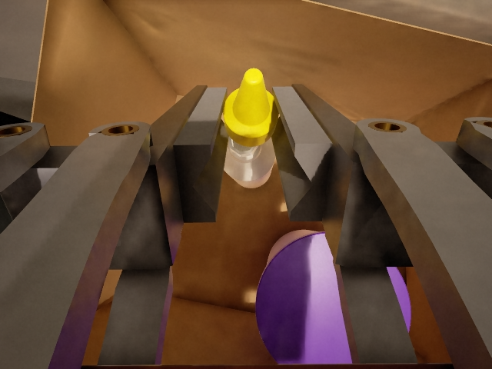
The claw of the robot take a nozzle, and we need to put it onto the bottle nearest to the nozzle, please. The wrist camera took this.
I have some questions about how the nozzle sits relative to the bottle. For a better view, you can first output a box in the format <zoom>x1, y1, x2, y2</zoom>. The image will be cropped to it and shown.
<zoom>190, 60, 330, 200</zoom>
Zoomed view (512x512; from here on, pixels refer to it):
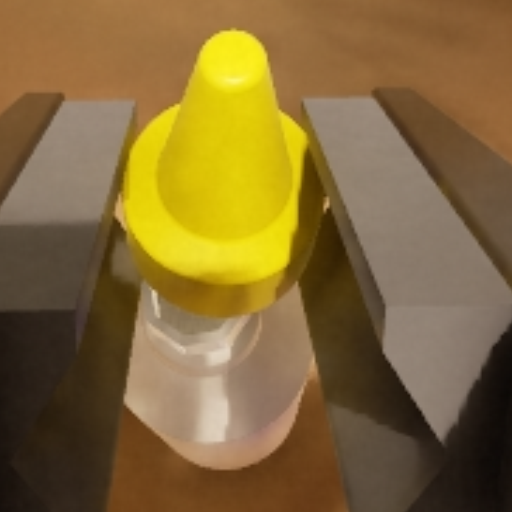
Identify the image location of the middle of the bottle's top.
(195, 291)
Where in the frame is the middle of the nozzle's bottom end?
(220, 231)
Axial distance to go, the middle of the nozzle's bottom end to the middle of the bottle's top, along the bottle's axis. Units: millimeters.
Can't tell exactly from nearly end-on: probably 23 to 39 mm. A look from the side would settle it.
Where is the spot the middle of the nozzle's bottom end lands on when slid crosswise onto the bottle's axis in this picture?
(175, 228)
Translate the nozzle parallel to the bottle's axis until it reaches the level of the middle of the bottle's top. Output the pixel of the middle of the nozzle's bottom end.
(230, 293)
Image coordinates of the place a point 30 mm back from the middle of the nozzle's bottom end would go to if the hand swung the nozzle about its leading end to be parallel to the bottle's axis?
(205, 130)
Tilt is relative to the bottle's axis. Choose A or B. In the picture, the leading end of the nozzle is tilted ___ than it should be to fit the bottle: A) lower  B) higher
A
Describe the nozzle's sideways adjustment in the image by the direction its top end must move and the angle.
Left, 4°
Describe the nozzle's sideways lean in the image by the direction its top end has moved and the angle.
Right, 4°
